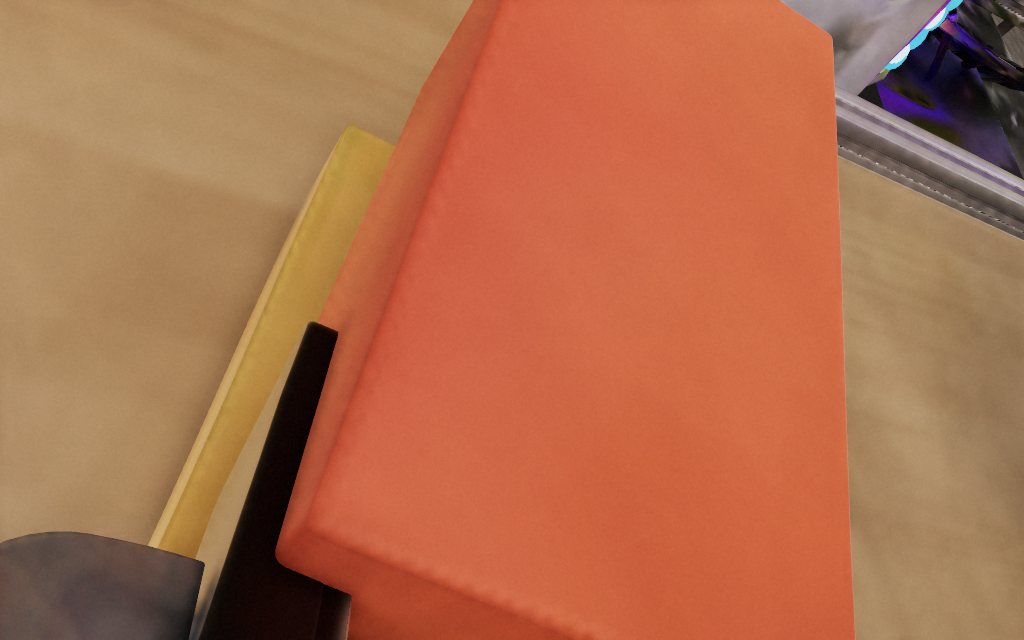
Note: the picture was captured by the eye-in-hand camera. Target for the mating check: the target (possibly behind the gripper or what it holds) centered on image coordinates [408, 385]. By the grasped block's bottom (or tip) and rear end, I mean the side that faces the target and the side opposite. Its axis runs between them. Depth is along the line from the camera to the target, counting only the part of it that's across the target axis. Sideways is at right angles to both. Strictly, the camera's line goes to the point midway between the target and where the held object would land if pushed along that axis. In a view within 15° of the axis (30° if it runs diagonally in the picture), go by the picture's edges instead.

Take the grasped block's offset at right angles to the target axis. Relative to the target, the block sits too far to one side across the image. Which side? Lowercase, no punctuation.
right
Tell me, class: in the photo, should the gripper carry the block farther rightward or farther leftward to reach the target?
It should carry it farther leftward.
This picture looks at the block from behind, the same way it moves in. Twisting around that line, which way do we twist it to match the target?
Counterclockwise.
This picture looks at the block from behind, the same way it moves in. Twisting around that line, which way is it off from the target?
Clockwise.
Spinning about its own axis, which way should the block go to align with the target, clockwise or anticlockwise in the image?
It should go anticlockwise.
